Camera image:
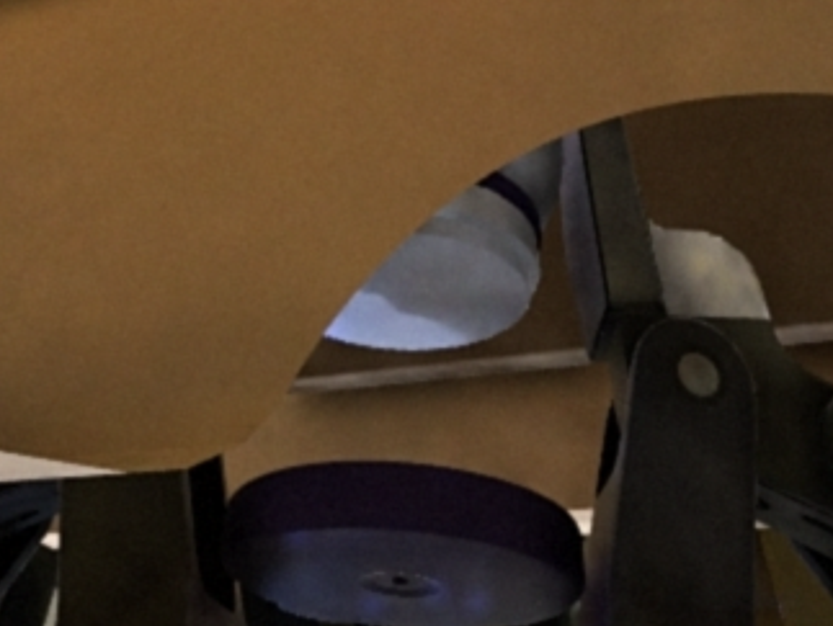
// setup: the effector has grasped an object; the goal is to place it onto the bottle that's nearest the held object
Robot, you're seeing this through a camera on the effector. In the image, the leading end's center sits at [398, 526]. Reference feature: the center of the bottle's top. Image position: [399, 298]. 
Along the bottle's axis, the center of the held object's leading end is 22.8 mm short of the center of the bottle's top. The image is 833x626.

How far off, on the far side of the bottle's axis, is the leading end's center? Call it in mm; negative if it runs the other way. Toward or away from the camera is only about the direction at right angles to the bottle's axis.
3

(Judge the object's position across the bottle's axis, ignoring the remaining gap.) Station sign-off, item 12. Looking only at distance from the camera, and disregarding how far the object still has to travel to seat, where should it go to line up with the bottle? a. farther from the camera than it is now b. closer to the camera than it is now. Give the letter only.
b

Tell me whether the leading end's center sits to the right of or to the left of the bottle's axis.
Right

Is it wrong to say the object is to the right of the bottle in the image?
No

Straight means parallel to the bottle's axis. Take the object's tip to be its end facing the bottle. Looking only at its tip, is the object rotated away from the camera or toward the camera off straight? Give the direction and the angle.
Away from the camera, 3°

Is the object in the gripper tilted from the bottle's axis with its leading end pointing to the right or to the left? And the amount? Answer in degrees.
0°
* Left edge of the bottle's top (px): [268, 290]
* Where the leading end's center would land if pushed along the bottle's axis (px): [405, 308]
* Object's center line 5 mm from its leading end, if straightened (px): [396, 588]
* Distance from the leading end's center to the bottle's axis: 3 mm
